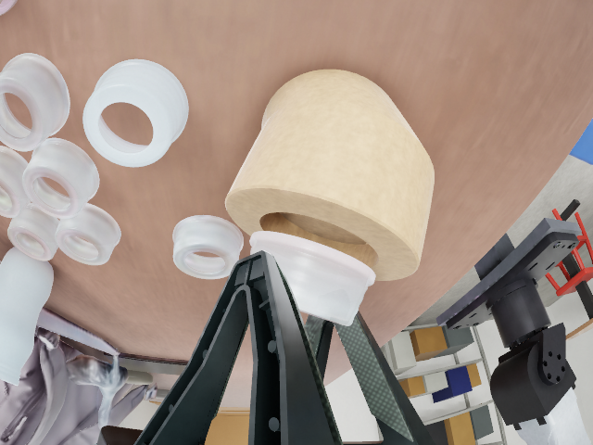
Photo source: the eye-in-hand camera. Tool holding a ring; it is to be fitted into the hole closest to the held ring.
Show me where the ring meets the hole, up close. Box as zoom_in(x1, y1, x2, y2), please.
zoom_in(230, 140, 480, 390)
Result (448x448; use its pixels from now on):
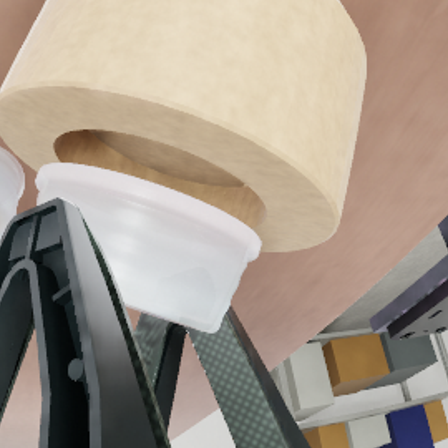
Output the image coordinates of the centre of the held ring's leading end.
(149, 210)
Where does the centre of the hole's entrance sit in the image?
(157, 186)
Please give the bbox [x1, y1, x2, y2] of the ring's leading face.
[39, 161, 261, 249]
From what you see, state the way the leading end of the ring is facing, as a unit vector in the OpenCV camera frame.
[0.33, -0.90, 0.28]
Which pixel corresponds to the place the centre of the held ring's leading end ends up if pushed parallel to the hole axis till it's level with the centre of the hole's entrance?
(160, 179)
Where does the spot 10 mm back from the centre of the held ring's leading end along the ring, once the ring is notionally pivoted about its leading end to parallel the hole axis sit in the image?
(131, 259)
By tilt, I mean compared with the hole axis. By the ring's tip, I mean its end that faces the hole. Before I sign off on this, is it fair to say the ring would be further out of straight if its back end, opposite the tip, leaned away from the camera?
Yes
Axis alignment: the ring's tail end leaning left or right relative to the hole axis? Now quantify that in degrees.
1° right
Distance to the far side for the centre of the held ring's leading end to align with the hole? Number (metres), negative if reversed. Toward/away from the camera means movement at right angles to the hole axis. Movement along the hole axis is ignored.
0.005
